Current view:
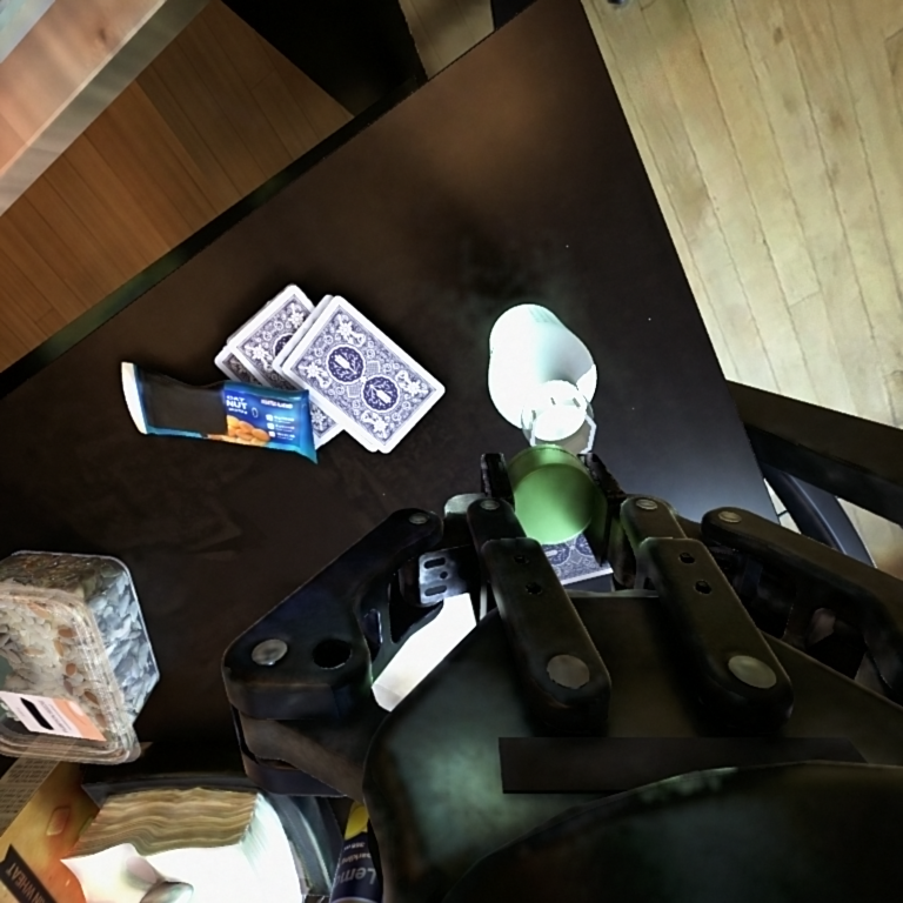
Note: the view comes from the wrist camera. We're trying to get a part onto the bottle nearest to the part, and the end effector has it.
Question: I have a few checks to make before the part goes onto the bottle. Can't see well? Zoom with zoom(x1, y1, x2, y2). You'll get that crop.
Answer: zoom(400, 300, 630, 530)
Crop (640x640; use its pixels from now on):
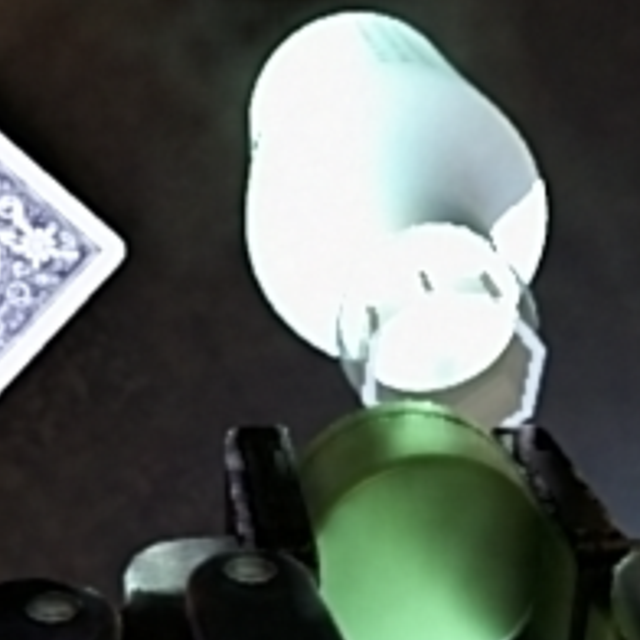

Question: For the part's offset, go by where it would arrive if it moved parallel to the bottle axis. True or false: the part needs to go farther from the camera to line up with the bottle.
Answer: False

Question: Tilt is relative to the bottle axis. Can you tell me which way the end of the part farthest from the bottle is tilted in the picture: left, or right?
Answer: Right

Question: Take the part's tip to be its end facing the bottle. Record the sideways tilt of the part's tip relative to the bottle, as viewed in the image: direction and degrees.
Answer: Left, 4°

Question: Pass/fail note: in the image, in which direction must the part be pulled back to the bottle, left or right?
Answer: Right

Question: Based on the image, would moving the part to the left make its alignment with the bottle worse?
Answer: Yes
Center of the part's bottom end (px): (397, 509)
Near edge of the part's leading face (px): (365, 406)
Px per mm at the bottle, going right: 8.5
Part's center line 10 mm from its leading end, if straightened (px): (407, 551)
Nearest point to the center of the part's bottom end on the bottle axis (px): (467, 413)
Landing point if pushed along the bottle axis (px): (387, 466)
